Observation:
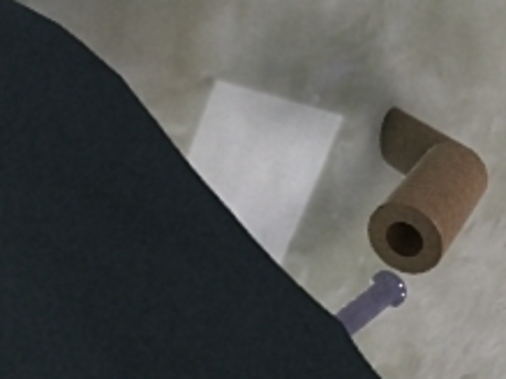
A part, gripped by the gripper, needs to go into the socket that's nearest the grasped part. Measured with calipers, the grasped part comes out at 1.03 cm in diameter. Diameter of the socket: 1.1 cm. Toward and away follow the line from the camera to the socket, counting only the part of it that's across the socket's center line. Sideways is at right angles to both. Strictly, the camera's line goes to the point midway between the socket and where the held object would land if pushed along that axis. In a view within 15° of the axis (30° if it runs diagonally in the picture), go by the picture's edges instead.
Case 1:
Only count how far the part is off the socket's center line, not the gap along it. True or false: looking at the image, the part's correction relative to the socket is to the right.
False
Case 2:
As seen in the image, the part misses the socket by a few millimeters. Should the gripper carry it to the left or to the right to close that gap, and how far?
To the left, 4.9 mm
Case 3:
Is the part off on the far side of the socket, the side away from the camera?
Yes
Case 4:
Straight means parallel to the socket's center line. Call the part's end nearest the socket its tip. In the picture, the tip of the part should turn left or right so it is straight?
left
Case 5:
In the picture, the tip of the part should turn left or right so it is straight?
left
